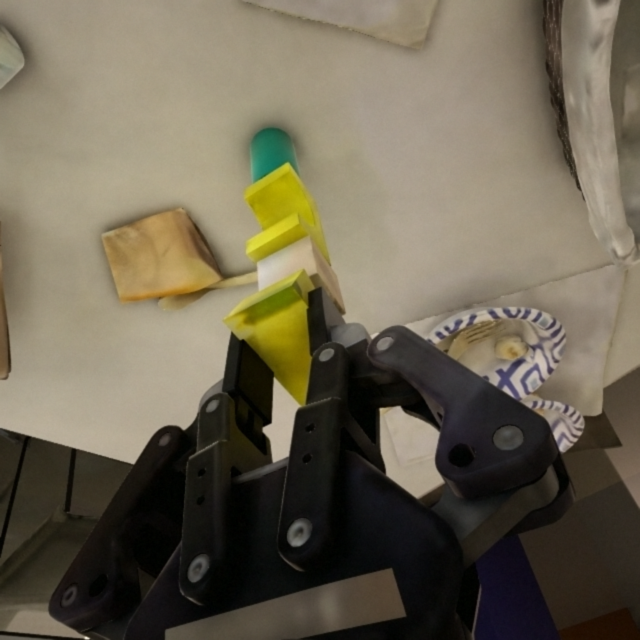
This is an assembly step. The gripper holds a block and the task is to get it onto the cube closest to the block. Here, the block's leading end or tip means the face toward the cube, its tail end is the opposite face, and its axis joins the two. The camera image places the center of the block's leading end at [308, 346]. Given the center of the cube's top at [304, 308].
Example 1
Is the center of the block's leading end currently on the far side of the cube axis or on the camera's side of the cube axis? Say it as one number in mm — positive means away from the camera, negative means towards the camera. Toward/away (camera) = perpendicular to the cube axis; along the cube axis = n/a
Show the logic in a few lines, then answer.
Leading end at [308, 346], cube at [304, 308]
Gap along the axis ≈ 16.6 mm
Pushed straight on, it lands at [304, 319]
Its miss has a component of 11.2 px away from the camera
Scale that way ≈ 1.66 px/mm
Offset = 11.2 / 1.66 = 6.7 mm
=> 6.7

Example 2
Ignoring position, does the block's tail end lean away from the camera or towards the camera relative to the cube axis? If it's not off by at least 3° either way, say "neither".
Towards

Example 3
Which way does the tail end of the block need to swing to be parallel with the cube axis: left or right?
Right

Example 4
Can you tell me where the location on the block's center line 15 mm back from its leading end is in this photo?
[303, 359]

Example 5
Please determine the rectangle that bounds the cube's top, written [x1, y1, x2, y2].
[257, 271, 347, 340]

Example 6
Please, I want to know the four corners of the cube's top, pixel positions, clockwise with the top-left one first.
[257, 302], [317, 271], [347, 314], [292, 340]

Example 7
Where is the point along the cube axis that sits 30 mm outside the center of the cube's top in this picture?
[312, 359]

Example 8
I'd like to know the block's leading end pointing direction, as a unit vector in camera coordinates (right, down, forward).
[0.12, -0.30, 0.95]
